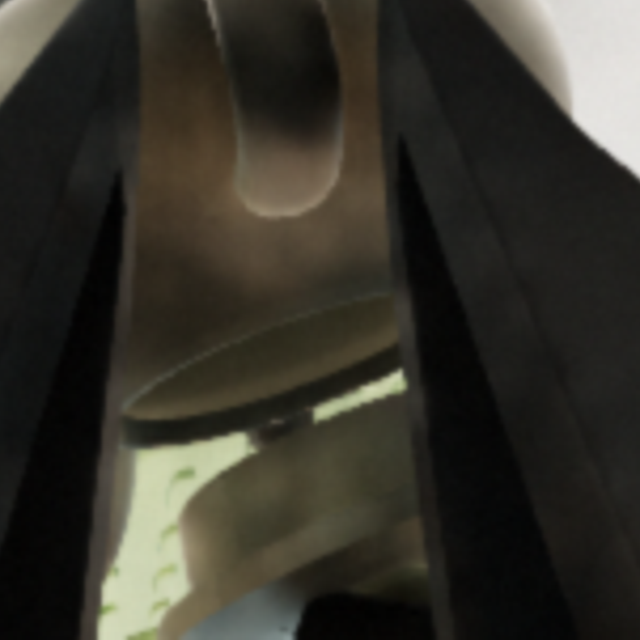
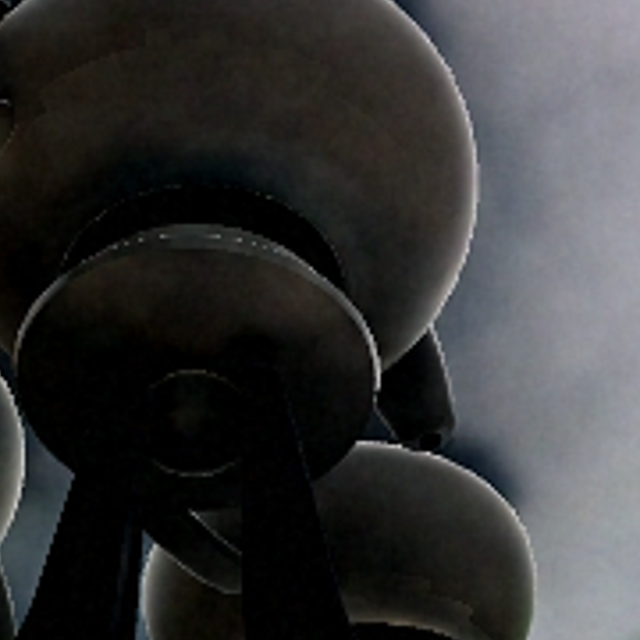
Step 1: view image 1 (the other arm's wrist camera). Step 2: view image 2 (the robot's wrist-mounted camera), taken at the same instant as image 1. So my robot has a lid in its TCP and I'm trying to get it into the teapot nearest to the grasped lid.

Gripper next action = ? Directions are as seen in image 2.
Shift the lid 2.7 mm away from the camera. Then push it straight in.
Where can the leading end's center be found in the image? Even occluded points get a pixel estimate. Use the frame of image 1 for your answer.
(344, 453)
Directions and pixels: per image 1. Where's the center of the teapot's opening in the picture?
(297, 368)
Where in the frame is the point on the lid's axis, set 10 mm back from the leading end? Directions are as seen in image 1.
(378, 564)
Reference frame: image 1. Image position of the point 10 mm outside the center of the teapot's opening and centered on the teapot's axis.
(326, 471)
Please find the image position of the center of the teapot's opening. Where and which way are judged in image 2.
(199, 305)
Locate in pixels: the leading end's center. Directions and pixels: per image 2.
(198, 336)
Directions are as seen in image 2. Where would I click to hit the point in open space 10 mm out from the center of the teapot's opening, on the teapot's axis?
(197, 355)
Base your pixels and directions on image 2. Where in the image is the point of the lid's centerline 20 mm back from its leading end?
(192, 449)
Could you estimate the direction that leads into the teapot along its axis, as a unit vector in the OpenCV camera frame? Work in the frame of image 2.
[0.02, -0.56, 0.83]
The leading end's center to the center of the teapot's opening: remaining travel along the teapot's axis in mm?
9.3 mm
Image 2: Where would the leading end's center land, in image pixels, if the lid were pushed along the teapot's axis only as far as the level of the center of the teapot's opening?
(200, 289)
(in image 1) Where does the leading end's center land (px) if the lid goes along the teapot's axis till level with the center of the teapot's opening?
(316, 357)
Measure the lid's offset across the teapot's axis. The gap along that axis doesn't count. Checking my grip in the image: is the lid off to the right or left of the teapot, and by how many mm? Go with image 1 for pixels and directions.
Right, 2.3 mm
